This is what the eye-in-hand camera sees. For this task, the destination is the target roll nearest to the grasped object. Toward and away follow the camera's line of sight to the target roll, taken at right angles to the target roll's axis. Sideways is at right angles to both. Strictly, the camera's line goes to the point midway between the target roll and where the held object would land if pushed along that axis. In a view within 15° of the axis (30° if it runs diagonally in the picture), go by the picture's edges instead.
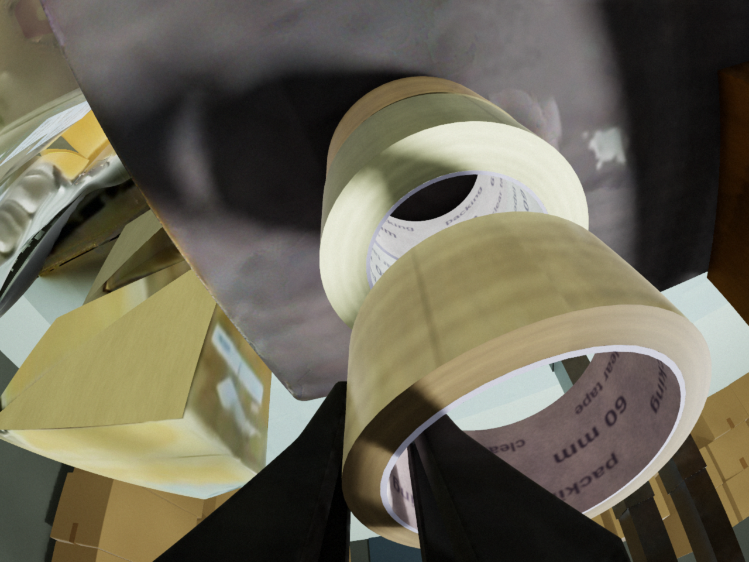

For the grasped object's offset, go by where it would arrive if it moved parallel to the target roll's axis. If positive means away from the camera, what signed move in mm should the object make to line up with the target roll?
-5.5 mm
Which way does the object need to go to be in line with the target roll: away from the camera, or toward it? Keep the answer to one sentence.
It needs to go toward the camera.
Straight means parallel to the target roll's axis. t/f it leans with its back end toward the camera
true
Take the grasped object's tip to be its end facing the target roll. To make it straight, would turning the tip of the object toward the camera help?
Yes
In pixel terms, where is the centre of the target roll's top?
x=464, y=262
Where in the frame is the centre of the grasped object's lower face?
x=499, y=354
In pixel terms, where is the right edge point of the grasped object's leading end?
x=626, y=293
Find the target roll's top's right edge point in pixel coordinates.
x=588, y=205
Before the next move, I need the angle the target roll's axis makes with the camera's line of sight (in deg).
40
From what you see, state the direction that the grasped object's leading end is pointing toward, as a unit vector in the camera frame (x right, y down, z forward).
[-0.01, -0.48, 0.88]
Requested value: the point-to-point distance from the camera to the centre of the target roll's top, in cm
15.2 cm
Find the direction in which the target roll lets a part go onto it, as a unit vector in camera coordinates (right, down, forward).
[-0.09, -0.62, 0.78]
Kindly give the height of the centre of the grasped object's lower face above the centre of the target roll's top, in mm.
42.8
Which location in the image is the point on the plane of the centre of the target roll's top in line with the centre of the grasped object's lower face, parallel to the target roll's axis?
x=465, y=273
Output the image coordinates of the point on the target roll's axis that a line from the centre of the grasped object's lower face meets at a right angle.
x=499, y=343
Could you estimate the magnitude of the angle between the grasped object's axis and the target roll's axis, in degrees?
11
